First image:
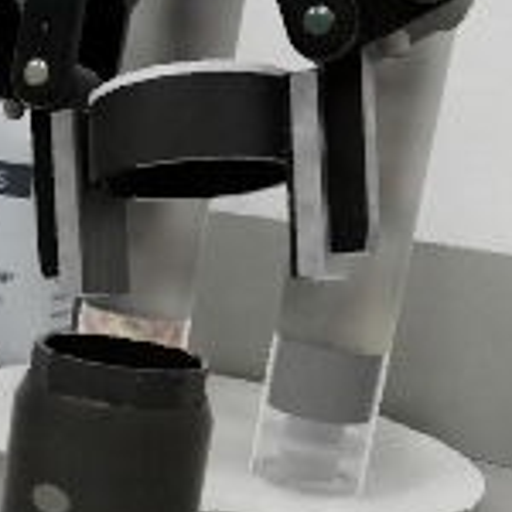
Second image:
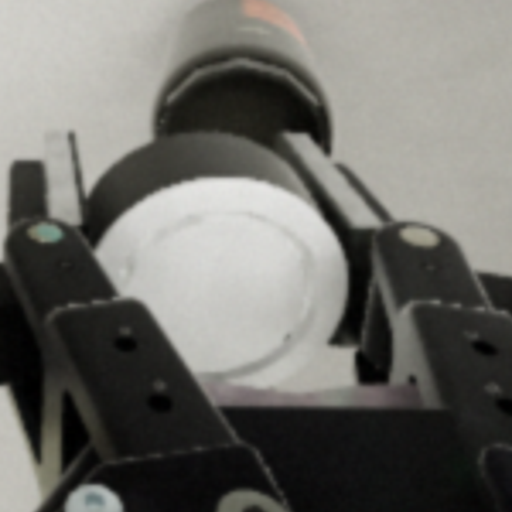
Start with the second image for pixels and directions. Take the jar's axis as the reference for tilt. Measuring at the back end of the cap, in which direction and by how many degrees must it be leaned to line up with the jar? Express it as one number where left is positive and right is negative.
+13.9°
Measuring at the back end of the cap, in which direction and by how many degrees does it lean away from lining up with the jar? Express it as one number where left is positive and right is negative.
-13.9°
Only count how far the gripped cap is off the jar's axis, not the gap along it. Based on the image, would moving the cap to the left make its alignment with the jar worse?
Yes
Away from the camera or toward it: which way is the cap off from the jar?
away
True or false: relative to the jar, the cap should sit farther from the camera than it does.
False
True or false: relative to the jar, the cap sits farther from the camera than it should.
True
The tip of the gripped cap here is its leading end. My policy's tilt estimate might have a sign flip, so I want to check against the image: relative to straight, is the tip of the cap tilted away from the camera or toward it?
The tip is tilted toward the camera.
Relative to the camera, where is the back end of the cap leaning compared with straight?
Away from the camera
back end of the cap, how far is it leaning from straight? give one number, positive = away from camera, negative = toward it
+8.9°
